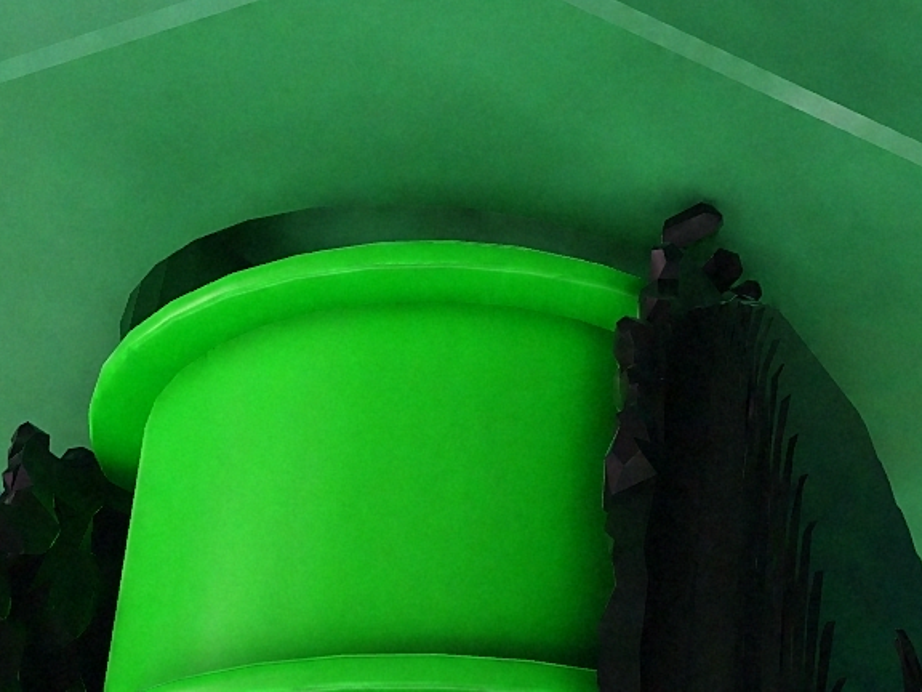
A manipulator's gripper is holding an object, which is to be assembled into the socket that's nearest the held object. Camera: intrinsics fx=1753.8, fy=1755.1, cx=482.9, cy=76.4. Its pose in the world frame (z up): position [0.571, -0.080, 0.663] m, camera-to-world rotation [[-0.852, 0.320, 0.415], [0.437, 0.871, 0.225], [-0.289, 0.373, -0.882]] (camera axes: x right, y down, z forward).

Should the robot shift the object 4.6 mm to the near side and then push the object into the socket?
No. That move goes the wrong way. Tilt the object's tail end 5° left and 3° to the far side, pivoting on its leading end. Move the object 4.6 mm to the far side. Then guide it straight in.

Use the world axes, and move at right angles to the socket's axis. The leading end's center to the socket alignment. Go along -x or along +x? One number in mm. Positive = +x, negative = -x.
2.5

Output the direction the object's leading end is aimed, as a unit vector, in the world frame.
[0.01, -0.51, -0.86]

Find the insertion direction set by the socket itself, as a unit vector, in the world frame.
[-0.09, -0.50, -0.86]
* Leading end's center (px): (444, 415)
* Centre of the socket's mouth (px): (453, 392)
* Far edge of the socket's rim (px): (435, 527)
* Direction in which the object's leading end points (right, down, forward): [0.02, -0.76, 0.65]
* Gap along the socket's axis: 3.8 mm
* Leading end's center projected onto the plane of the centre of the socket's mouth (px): (453, 349)
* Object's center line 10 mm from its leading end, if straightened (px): (419, 609)
